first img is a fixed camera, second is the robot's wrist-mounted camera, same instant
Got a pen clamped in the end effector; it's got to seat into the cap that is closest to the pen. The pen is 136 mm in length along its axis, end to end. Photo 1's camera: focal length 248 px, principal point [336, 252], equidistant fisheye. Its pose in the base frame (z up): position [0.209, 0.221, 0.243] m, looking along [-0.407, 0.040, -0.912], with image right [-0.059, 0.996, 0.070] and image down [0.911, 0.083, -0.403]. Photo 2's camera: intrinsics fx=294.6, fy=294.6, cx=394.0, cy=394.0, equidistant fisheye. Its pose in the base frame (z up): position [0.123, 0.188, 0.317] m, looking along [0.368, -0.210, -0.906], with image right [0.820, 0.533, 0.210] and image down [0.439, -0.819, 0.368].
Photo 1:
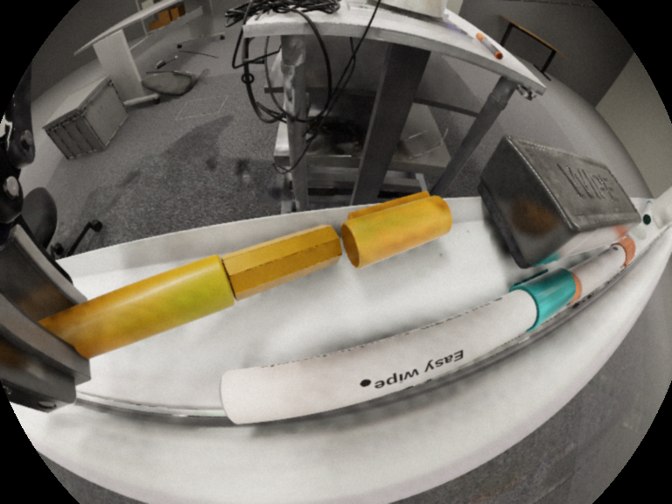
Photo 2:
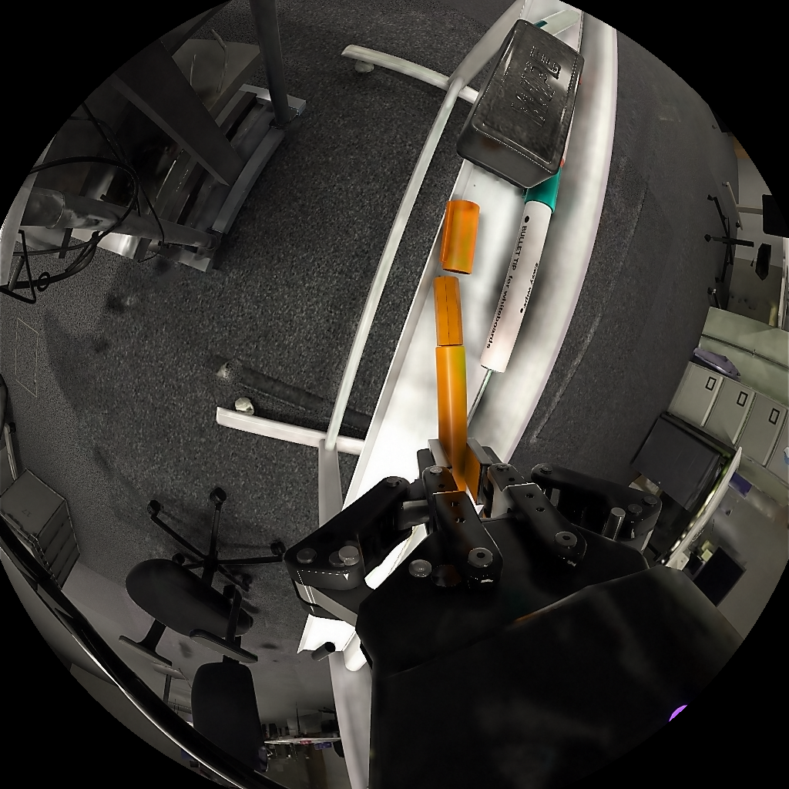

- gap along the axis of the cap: 5.1 mm
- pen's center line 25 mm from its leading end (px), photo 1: [260, 267]
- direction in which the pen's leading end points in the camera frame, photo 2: [-0.05, -0.99, -0.12]
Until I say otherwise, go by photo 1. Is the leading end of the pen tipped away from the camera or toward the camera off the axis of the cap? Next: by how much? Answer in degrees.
away, 18°
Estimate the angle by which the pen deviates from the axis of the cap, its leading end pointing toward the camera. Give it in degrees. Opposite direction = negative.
-18
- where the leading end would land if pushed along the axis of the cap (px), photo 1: [344, 238]
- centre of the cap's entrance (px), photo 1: [349, 246]
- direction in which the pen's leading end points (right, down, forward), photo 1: [0.82, -0.30, 0.49]
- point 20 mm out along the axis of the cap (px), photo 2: [450, 308]
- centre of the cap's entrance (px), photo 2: [456, 271]
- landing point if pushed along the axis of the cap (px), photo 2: [447, 270]
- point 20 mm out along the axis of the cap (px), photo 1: [291, 265]
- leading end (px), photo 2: [445, 279]
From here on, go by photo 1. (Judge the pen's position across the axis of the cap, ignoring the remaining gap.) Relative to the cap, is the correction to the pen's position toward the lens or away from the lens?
Toward the lens
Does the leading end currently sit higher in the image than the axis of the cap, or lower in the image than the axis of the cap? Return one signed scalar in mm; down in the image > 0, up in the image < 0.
-2.9
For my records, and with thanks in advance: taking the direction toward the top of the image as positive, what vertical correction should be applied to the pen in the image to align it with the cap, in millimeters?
-2.9 mm
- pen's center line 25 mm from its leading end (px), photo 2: [448, 325]
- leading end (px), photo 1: [330, 243]
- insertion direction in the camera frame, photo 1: [0.93, -0.31, 0.21]
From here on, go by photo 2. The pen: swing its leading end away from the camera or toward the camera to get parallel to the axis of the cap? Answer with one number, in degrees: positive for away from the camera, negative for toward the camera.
-12
